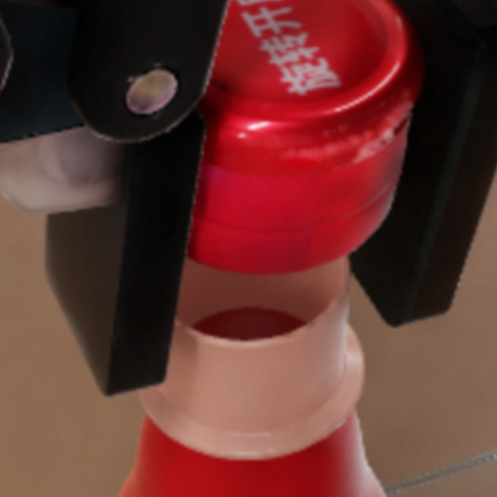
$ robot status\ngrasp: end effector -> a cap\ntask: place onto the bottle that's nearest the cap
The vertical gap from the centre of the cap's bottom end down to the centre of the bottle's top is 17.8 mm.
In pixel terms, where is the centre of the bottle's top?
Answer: (247, 270)

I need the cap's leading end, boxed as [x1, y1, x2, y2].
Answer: [126, 95, 392, 277]

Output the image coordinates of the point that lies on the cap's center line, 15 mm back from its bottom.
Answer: (275, 69)

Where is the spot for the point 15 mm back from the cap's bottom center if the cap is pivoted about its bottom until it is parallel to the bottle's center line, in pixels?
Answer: (258, 69)

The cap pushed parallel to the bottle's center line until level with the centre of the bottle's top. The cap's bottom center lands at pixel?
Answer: (256, 295)

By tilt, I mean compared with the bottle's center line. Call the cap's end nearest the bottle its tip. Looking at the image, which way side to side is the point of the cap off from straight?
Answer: Left

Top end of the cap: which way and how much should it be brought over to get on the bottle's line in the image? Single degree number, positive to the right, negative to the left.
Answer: -6°

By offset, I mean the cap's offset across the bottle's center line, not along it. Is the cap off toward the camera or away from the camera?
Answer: toward the camera

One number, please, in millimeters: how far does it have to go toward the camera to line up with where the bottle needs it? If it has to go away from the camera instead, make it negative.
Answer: -4.0 mm

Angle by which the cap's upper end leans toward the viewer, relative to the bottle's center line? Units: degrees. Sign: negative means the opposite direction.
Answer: 0
